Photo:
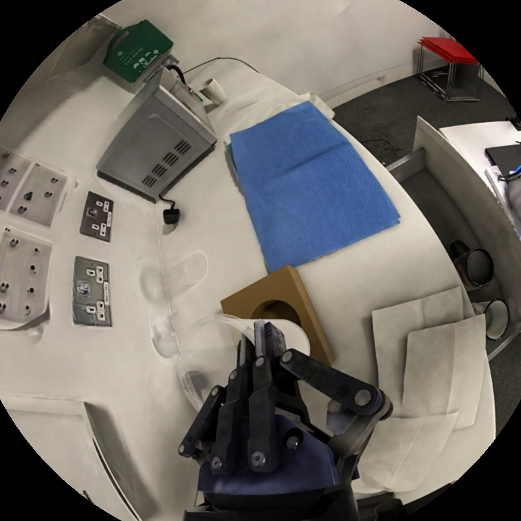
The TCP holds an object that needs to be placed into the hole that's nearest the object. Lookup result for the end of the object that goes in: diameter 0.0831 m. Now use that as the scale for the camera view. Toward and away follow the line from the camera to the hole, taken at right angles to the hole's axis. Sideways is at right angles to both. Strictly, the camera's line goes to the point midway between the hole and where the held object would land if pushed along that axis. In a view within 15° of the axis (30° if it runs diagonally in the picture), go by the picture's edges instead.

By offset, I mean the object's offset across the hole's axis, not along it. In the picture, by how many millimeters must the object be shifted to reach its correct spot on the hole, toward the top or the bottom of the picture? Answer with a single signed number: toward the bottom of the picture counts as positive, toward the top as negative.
-31.6 mm
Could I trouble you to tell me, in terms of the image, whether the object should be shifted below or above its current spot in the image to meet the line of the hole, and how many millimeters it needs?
Above, 31.6 mm
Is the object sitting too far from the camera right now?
No
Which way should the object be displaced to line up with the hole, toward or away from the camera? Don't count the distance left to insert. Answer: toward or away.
away
